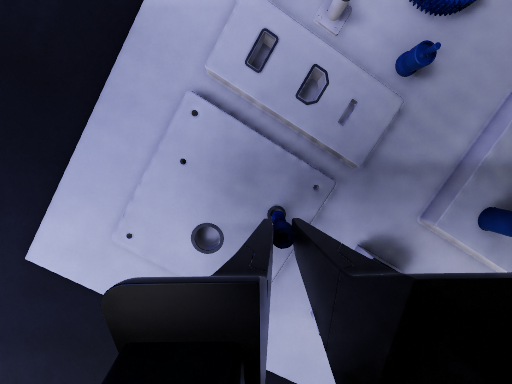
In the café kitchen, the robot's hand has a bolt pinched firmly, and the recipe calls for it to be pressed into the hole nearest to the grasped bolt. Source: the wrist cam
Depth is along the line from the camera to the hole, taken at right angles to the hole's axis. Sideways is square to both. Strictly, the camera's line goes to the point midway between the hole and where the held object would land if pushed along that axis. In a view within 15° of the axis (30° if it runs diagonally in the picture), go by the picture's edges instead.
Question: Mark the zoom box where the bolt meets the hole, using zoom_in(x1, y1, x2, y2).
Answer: zoom_in(220, 180, 320, 280)
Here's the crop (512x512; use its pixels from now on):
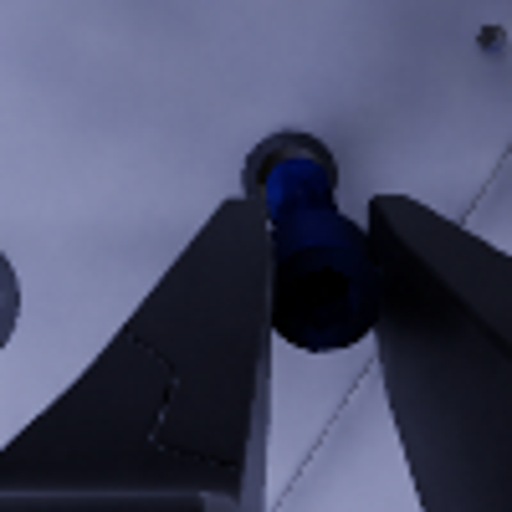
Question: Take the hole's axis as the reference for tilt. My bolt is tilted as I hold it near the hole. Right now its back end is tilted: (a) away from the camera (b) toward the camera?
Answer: a
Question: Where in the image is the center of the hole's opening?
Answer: (290, 178)
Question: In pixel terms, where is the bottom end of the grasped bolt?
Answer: (297, 184)
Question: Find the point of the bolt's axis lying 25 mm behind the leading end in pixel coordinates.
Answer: (320, 282)
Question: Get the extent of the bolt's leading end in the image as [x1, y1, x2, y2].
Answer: [265, 154, 328, 213]
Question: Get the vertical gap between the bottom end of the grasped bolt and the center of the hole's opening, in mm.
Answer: 2.9 mm
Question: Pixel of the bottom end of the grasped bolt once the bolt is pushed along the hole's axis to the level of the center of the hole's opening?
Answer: (293, 177)
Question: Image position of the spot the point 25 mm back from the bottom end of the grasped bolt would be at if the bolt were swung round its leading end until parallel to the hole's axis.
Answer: (335, 252)
